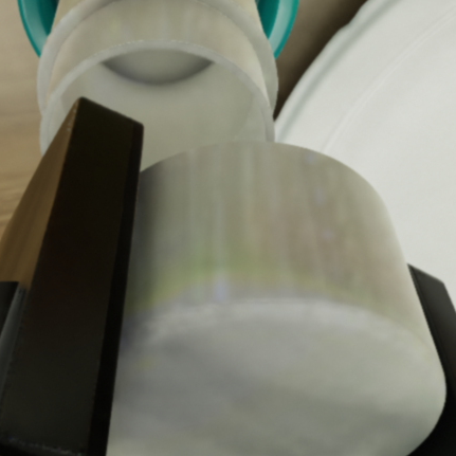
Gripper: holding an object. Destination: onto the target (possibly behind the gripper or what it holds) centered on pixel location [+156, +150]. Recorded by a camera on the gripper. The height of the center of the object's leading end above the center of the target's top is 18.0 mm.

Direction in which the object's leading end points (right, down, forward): [0.02, -0.71, 0.70]
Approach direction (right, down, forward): [0.01, -0.72, 0.70]
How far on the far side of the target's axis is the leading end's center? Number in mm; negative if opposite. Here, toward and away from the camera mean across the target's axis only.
+3
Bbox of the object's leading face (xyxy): [87, 139, 393, 354]
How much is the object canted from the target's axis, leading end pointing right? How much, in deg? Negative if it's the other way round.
+1
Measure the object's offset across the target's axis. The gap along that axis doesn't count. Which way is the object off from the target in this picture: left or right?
right
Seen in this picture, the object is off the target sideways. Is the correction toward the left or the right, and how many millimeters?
Toward the left, 9 mm
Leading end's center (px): (237, 264)
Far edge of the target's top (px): (164, 236)
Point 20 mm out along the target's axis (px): (154, 264)
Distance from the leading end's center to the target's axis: 9 mm
